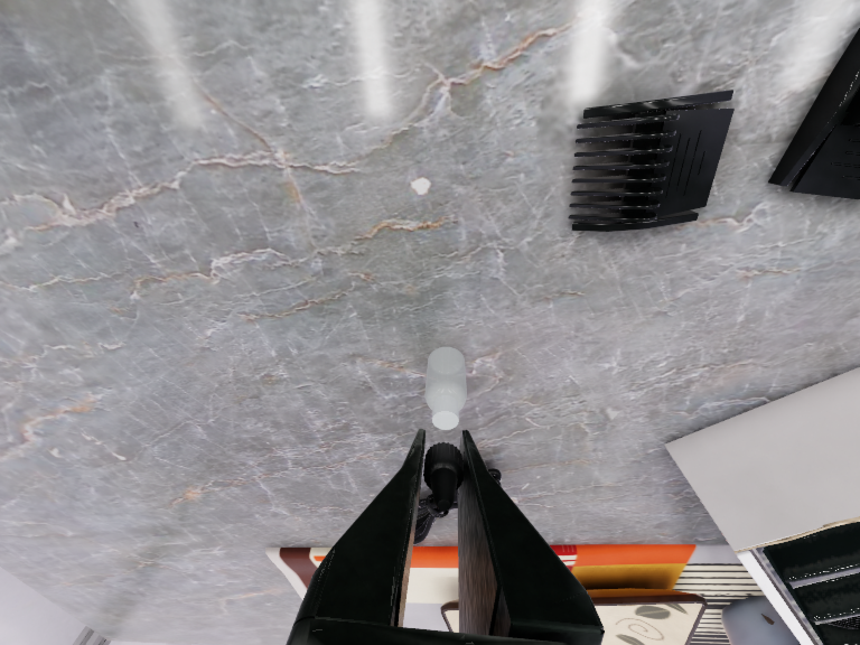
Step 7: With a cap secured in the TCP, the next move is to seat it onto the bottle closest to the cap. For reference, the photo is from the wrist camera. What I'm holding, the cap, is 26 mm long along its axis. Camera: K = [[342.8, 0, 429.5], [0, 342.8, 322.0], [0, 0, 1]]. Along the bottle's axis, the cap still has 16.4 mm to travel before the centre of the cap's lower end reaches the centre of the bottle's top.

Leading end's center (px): [443, 458]
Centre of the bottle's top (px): [445, 420]
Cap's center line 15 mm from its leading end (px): [443, 483]
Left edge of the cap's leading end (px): [424, 458]
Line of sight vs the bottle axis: 47°
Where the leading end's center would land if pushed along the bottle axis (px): [444, 427]
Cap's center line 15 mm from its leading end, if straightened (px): [443, 493]
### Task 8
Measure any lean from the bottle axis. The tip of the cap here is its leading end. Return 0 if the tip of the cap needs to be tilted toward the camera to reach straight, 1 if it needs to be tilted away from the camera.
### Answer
0
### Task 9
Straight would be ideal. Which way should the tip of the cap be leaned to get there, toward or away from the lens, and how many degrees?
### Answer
Toward the lens, 19°
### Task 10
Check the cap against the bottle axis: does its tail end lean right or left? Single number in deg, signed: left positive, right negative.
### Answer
-1
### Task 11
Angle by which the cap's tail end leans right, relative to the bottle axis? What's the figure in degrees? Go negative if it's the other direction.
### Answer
1
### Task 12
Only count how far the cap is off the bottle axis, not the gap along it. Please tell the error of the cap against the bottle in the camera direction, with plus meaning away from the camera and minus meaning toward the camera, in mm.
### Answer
+4.1 mm
